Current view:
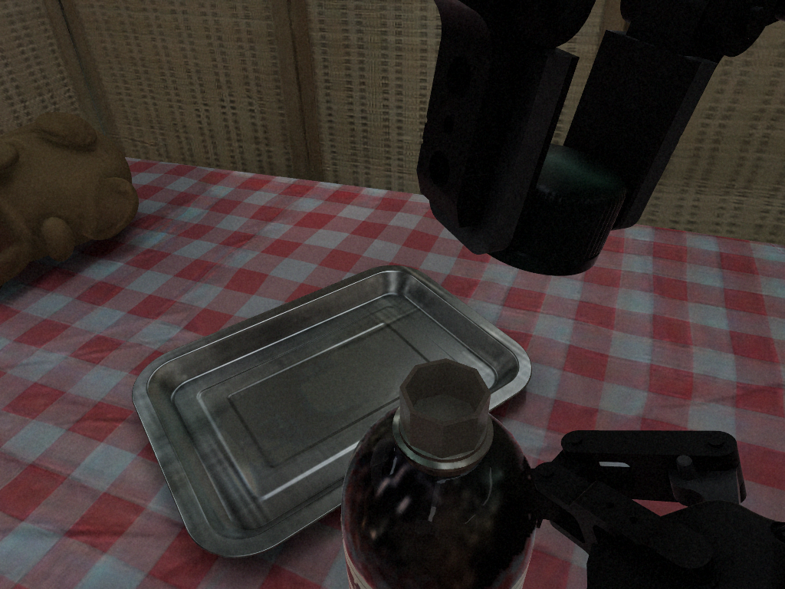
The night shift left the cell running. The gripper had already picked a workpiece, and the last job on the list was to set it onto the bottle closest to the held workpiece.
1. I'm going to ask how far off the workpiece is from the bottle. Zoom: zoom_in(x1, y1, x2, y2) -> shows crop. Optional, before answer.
zoom_in(320, 100, 750, 530)
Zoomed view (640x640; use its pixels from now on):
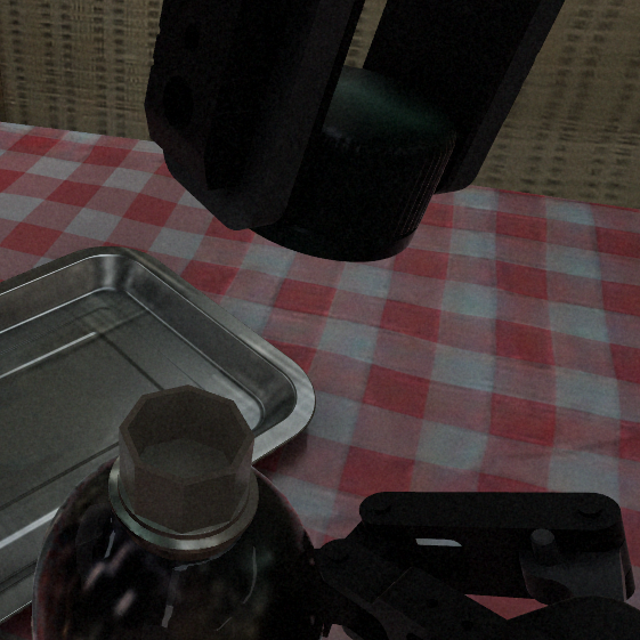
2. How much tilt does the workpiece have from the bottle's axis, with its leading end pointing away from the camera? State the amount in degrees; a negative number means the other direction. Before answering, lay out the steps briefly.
Leading end at [313, 205]
10 mm back along its center line: [334, 145]
If it were straight, that would be at [322, 145]
The difference has a component of 1.3 px farther from the camera
At about 3.18 px/mm, that's 1.3 / 3.18 = 0.4 mm
Its upper end leans asin(0.4 / 10) = 2° that way, so its leading end points closer to the camera
Answer: -2
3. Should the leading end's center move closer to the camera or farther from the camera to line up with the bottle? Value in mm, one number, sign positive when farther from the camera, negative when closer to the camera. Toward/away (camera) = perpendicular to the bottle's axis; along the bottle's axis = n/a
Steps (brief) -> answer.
Leading end at [313, 205], bottle at [186, 431]
Gap along the axis ≈ 45.5 mm
Pushed straight on, it lands at [279, 418]
Its miss has a component of 24.9 px farther from the camera
Scale that way ≈ 3.99 px/mm
Offset = 24.9 / 3.99 = 6.2 mm
Answer: -6.2
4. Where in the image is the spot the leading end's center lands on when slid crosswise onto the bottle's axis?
[198, 217]
